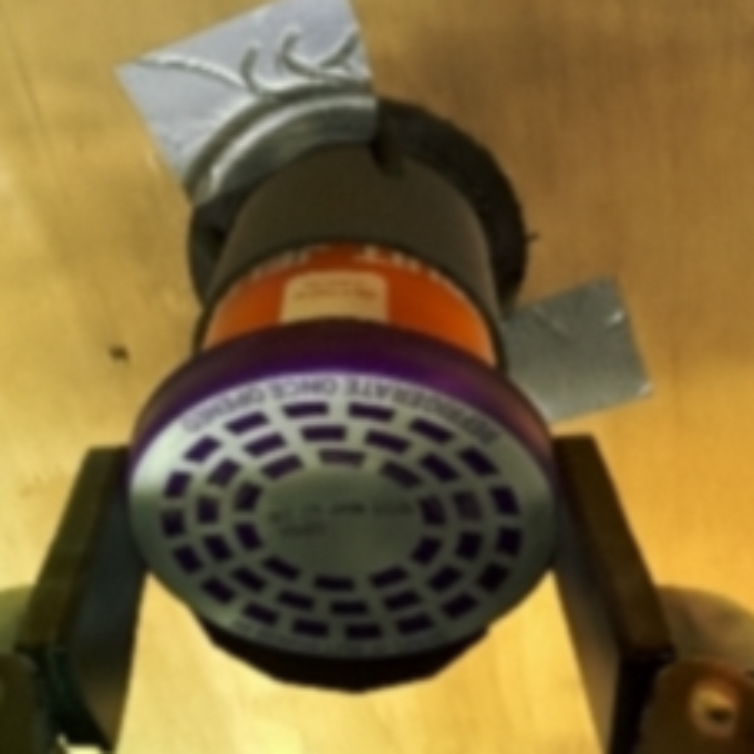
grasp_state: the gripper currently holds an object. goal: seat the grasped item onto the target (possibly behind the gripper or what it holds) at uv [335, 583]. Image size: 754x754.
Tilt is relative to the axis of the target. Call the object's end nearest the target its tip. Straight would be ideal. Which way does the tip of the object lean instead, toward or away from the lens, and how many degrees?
Toward the lens, 7°
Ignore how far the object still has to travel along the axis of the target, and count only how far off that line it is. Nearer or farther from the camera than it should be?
nearer
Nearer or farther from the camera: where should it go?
farther
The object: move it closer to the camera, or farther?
Farther
